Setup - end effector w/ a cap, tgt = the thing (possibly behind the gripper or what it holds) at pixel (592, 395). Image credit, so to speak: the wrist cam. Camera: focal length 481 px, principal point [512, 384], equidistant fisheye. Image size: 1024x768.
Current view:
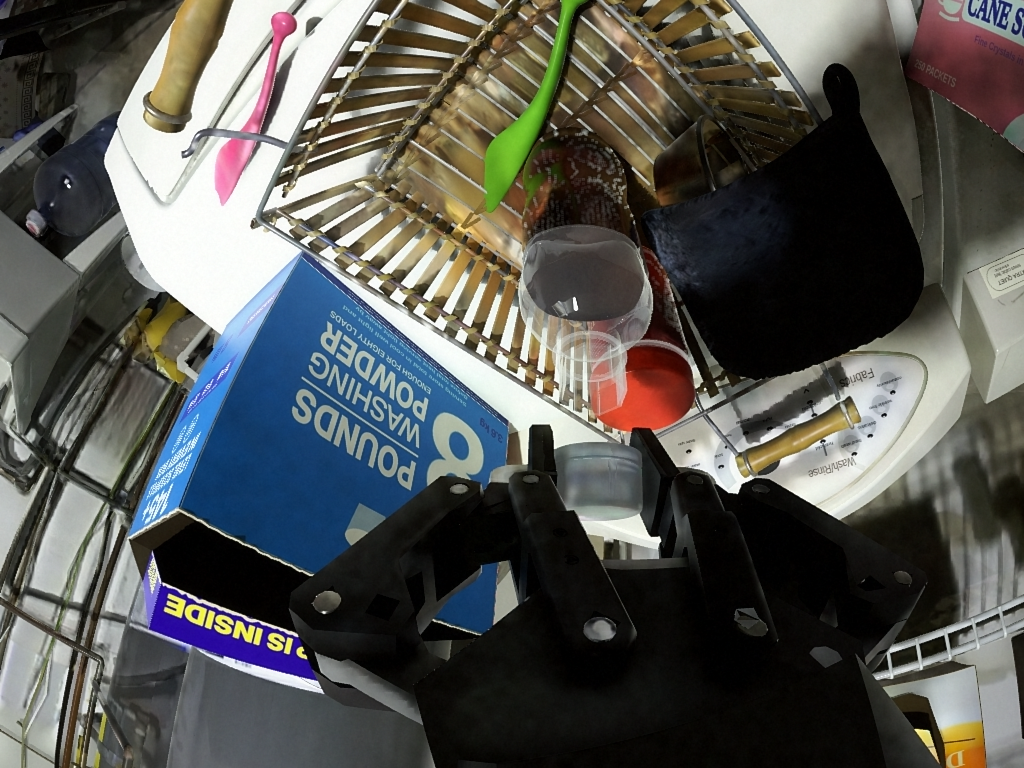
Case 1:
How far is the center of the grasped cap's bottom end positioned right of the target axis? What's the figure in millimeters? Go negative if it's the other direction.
+0.4
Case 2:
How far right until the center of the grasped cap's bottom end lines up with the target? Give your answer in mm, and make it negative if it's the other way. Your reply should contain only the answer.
-0.4
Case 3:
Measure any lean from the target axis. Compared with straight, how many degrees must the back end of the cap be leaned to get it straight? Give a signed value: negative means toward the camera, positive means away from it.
-14°
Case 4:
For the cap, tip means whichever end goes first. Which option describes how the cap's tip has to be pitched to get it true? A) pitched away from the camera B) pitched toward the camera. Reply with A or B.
A
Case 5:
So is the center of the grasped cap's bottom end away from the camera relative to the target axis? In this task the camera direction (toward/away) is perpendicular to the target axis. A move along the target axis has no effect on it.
No
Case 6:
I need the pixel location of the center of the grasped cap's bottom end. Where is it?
[594, 456]
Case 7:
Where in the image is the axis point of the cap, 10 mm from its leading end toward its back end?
[595, 486]
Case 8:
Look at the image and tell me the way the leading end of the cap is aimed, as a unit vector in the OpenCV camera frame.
[0.05, -0.90, 0.43]
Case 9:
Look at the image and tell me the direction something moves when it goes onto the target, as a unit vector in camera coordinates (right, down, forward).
[0.08, -0.77, 0.63]
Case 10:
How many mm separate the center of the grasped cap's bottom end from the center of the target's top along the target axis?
31.3 mm
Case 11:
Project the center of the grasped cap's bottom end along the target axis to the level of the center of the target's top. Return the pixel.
[592, 383]
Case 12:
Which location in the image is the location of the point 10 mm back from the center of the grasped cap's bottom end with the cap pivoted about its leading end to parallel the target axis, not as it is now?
[595, 483]
